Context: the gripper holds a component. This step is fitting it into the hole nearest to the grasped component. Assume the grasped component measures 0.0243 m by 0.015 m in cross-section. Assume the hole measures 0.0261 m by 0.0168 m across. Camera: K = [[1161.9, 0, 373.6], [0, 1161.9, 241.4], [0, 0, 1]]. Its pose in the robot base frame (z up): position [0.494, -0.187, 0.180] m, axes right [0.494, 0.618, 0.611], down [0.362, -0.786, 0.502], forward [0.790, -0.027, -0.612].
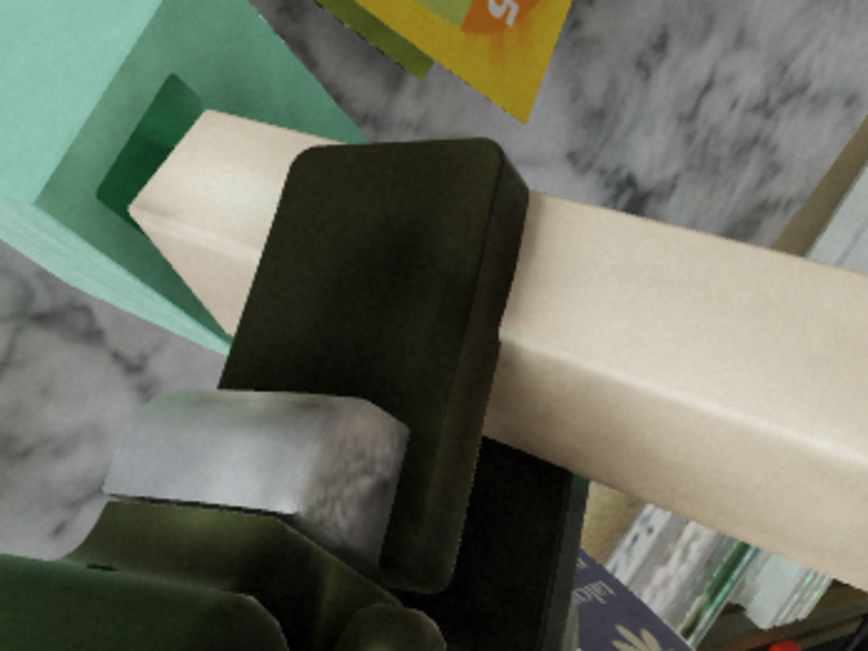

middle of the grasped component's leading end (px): (215, 225)
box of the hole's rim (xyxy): [93, 70, 288, 296]
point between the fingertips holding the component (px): (468, 242)
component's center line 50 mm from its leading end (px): (607, 354)
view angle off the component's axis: 47°
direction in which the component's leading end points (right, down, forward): [-0.78, -0.24, 0.58]
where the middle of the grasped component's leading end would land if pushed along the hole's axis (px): (178, 211)
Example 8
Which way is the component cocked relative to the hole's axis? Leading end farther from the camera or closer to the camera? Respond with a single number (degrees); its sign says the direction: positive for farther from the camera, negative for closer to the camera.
-1
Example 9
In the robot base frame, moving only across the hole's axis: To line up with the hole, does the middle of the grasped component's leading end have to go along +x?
yes
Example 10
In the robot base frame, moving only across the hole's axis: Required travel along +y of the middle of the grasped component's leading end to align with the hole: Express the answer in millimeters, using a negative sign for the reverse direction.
+3.3
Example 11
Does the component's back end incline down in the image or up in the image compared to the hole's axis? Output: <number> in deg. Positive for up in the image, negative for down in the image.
+1
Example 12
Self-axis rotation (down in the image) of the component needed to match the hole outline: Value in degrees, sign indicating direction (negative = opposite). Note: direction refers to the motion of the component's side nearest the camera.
+10
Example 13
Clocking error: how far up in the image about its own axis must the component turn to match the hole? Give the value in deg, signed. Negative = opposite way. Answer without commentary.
-10
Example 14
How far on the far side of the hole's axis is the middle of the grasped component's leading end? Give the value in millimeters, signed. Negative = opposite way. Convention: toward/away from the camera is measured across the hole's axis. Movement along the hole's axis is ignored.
-2.0
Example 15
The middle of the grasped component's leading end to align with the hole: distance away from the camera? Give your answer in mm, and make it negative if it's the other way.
+2.0
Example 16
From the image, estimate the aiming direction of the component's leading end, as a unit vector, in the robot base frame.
[-0.02, -0.31, -0.95]
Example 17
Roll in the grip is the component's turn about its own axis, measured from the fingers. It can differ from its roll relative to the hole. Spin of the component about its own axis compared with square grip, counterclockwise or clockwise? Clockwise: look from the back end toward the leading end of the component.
clockwise
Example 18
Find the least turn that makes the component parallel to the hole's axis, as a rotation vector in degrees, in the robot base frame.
[1, -1, 0]
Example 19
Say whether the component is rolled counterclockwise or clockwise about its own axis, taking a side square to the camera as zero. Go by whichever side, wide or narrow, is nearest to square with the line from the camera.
clockwise
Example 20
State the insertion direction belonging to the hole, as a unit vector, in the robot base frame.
[0.00, -0.29, -0.96]
